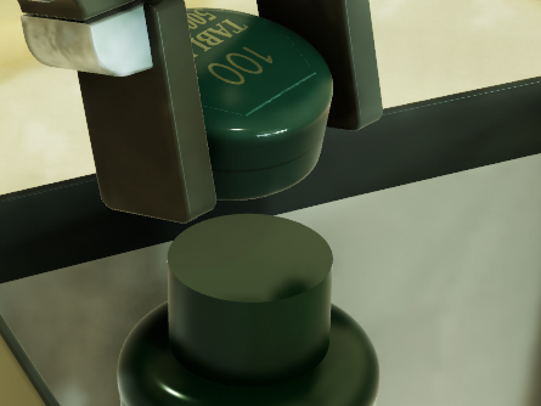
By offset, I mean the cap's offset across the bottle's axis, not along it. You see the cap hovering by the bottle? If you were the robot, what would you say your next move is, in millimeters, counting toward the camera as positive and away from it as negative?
+3.5 mm
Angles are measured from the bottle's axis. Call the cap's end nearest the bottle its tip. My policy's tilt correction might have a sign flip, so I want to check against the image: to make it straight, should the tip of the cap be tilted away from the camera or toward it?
The tip should be tilted toward the camera.
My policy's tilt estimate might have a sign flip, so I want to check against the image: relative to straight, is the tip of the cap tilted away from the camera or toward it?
The tip is tilted away from the camera.
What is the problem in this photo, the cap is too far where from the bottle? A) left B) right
A
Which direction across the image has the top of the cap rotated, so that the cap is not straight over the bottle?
Right
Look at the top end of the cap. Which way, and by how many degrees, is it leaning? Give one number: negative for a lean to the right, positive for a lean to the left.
-6°
